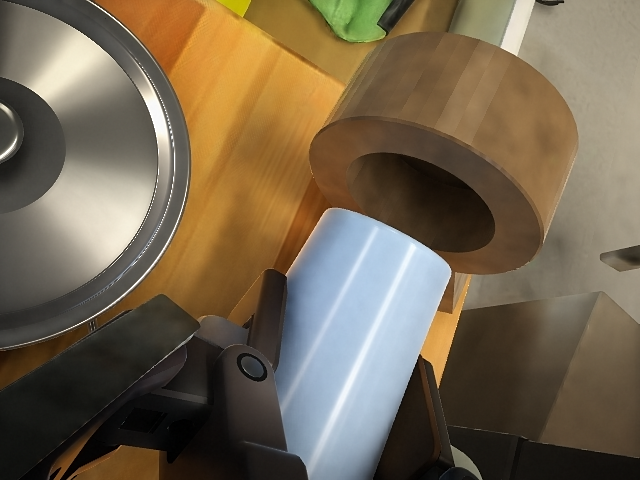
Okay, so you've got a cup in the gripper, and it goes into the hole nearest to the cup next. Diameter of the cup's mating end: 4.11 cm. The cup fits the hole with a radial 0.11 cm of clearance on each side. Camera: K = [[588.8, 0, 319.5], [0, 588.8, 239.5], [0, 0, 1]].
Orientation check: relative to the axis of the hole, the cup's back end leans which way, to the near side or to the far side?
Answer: far side
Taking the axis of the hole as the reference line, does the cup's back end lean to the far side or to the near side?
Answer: far side
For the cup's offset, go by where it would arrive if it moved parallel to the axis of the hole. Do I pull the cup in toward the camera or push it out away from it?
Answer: Pull it in toward the camera, 3.4 mm.
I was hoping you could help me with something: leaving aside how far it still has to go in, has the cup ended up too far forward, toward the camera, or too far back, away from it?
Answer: back
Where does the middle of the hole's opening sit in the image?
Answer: [417, 206]
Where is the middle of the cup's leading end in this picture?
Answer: [388, 239]
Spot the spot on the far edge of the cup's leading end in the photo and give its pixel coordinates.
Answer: [384, 249]
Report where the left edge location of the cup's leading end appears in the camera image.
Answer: [326, 208]
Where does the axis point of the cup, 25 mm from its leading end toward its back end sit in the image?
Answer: [347, 321]
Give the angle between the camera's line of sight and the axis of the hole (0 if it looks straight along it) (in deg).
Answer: 60.4°
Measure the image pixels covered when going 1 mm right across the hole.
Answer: 3.7
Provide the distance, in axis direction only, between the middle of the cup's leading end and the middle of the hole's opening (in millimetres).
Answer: 11.2 mm
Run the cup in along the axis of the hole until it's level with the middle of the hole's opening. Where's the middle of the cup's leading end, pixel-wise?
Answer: [405, 207]
